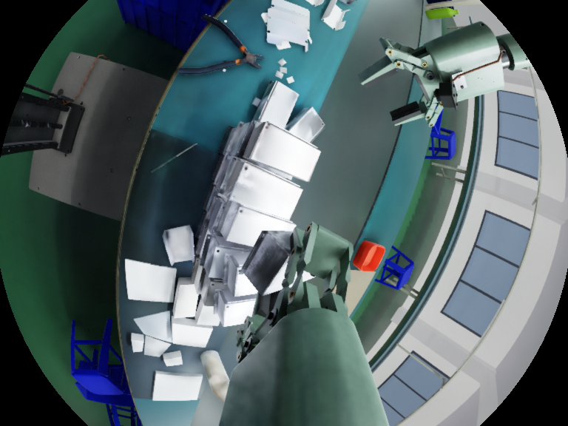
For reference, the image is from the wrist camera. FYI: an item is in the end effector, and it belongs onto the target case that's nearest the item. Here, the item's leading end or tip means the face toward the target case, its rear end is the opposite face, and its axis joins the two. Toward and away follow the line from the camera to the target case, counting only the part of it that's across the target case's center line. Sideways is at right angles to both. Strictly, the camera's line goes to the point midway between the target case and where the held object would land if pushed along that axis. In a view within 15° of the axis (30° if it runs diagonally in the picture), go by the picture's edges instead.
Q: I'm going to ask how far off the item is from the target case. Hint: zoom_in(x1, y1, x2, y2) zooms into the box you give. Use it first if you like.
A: zoom_in(200, 150, 380, 330)
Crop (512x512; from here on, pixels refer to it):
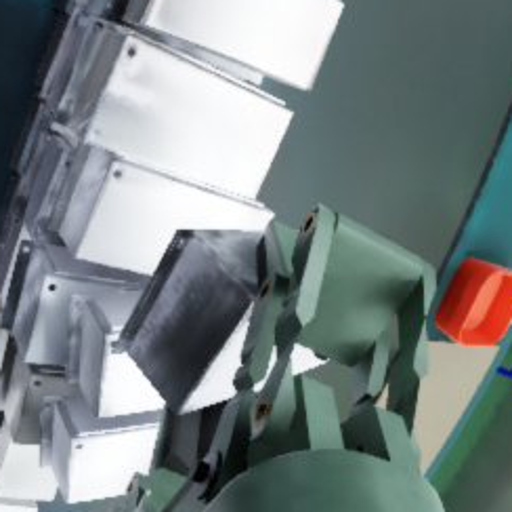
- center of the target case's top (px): (181, 235)
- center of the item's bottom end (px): (244, 285)
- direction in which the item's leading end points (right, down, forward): [-0.64, -0.55, 0.54]
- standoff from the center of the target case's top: 68.4 mm
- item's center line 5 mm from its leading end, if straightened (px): (250, 291)
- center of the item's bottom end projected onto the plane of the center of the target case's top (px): (173, 220)
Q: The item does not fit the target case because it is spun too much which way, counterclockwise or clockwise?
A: counterclockwise
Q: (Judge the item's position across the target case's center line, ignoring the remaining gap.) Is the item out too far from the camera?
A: No
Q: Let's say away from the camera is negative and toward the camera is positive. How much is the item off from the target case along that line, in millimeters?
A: +9.9 mm
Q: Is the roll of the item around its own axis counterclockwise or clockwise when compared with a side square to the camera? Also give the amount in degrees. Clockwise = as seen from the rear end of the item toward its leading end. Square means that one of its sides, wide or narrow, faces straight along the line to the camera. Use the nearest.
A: counterclockwise, 28.0°
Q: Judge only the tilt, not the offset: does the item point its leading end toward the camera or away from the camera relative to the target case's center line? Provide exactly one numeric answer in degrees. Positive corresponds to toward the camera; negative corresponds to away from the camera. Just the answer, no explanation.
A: +21.7
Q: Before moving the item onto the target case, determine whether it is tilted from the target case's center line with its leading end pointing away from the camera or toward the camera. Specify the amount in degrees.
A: toward, 21.7°
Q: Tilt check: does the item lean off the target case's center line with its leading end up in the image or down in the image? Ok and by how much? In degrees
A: up, 2.2°
